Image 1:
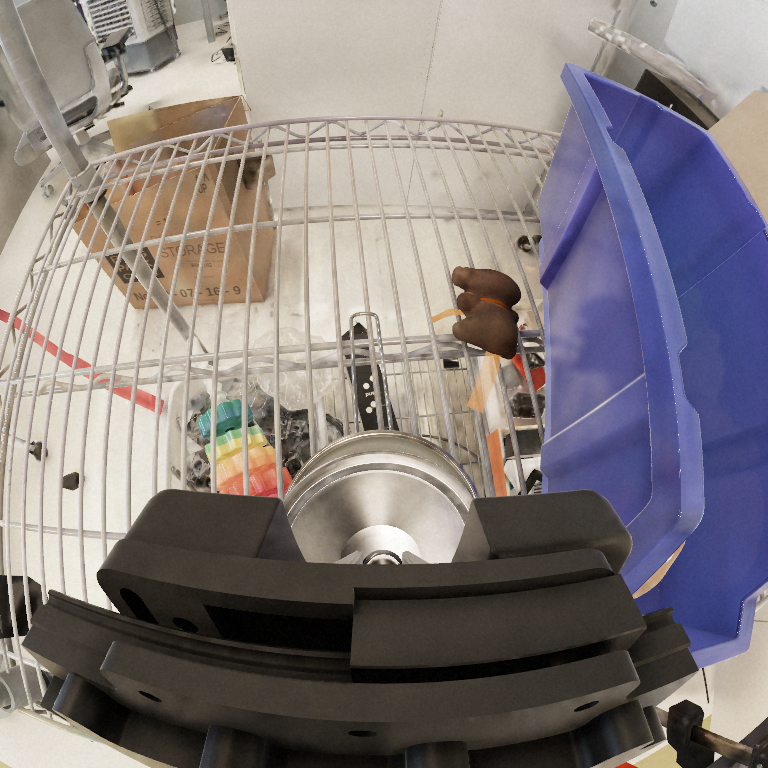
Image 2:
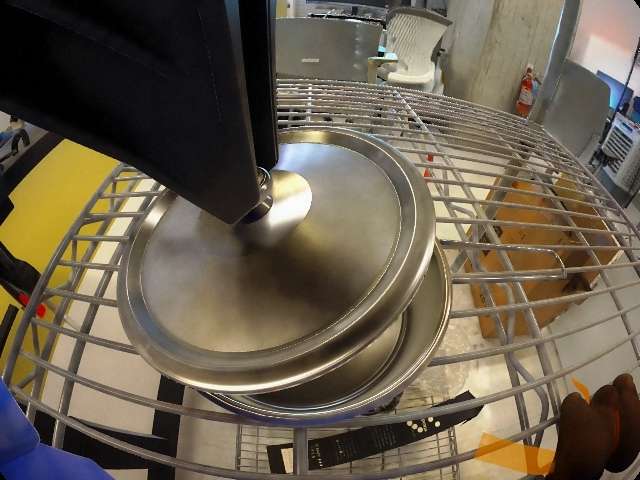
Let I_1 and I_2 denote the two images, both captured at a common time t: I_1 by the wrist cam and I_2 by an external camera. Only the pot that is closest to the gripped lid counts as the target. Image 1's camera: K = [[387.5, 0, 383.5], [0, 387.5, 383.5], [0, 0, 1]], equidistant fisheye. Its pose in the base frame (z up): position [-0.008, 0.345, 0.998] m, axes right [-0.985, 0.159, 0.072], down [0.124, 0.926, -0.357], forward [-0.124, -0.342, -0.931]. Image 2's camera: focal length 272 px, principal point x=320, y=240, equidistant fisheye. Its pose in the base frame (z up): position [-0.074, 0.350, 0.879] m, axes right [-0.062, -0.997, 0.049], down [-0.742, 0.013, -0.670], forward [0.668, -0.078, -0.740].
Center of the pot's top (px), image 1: x=384, y=531
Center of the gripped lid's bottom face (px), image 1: x=379, y=561
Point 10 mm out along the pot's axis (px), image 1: x=385, y=531
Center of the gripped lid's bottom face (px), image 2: x=255, y=218
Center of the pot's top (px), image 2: x=299, y=252
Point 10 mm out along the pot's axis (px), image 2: x=298, y=229
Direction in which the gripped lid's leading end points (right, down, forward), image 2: [0.18, 0.64, 0.75]
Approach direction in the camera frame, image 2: [-0.05, 0.67, 0.74]
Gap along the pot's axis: 10 mm
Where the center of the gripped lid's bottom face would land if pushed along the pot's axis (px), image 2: x=259, y=240
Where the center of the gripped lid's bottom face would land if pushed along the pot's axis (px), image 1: x=378, y=559
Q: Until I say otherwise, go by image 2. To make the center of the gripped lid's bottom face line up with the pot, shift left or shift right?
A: Right
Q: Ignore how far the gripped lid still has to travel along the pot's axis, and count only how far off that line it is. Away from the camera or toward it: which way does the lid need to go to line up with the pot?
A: toward
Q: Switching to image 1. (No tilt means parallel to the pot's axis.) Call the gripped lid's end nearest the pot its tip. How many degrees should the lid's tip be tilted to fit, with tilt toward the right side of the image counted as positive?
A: 3°
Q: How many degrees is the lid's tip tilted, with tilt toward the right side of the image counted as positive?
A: -3°
